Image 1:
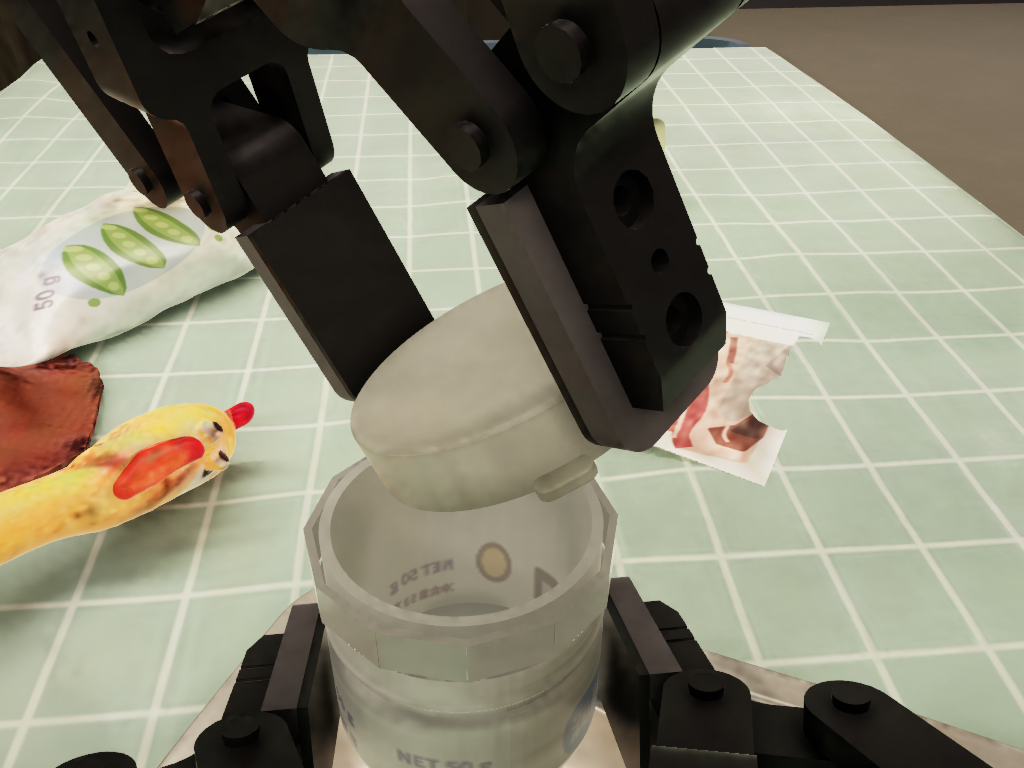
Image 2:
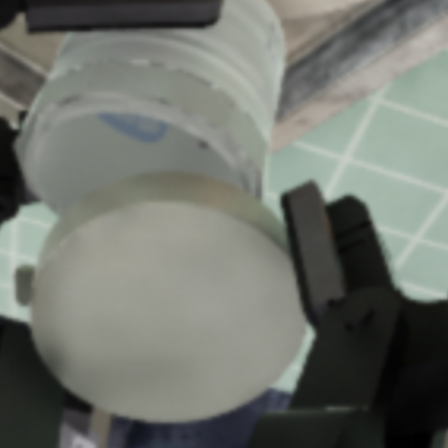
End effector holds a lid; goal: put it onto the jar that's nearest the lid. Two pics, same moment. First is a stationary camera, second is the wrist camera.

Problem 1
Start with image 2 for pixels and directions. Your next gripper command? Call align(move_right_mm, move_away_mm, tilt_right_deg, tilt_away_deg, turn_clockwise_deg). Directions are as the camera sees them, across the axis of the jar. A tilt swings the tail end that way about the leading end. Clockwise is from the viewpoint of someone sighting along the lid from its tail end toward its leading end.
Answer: align(-9.6, -11.4, -8, 25, 0)

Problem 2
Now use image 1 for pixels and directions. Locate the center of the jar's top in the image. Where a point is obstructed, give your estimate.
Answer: (462, 514)

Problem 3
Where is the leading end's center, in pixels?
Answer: (528, 407)

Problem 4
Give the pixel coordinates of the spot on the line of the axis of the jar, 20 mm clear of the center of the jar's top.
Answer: (459, 415)

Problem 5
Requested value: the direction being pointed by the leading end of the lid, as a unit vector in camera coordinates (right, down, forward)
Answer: [0.43, 0.80, 0.42]

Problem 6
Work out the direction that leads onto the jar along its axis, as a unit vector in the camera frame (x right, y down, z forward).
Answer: [-0.01, 0.82, 0.57]

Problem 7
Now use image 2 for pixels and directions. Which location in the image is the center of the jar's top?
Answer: (136, 187)

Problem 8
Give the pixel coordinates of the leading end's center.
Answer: (158, 287)

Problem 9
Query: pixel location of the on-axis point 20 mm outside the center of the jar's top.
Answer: (110, 271)

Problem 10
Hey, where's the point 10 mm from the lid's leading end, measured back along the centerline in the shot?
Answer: (158, 318)

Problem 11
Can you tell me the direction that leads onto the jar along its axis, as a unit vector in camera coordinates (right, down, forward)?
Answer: [0.23, -0.85, 0.47]

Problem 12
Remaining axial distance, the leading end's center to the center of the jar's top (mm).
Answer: 14 mm

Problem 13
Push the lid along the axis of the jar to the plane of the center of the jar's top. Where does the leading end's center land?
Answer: (173, 231)

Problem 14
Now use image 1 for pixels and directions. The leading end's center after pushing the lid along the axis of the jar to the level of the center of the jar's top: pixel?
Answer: (527, 473)
